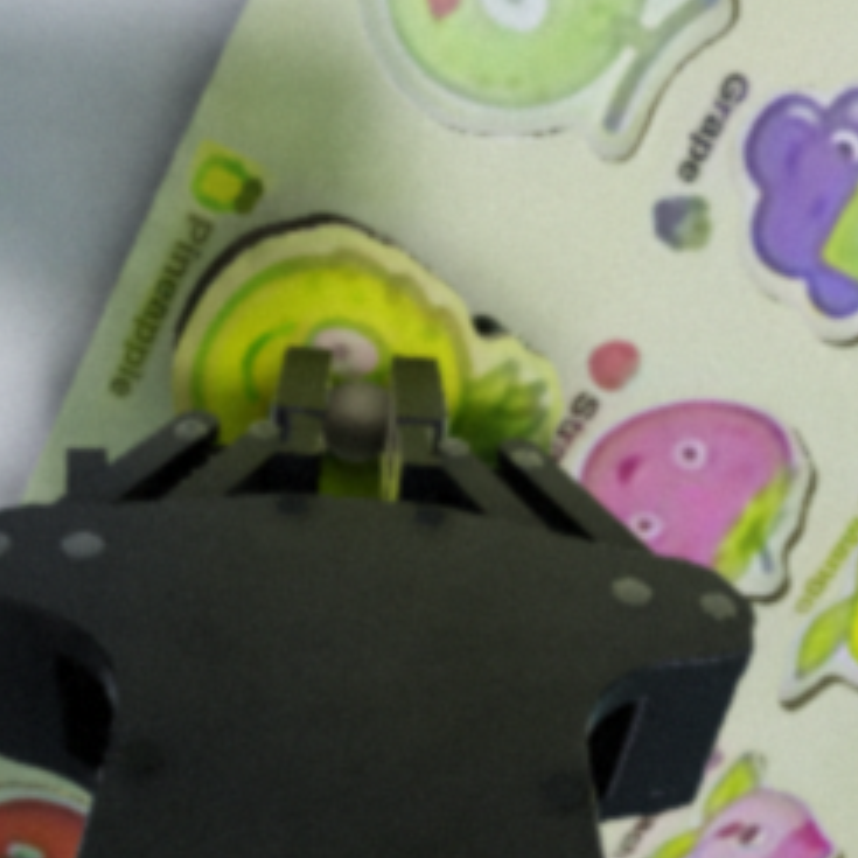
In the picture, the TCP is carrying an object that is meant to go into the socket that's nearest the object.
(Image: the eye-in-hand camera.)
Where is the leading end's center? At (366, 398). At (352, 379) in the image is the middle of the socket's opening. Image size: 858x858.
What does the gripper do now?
Swing the object's back end 2° to the far side, pivoting on its leading end. Shift the object 2 mm left and 1 mm to the far side. Then slide it straight in.
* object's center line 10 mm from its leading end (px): (367, 418)
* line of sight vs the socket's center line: 19°
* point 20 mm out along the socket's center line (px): (352, 421)
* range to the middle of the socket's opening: 20.1 cm
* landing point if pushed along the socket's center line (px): (366, 372)
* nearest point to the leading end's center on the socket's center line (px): (352, 406)
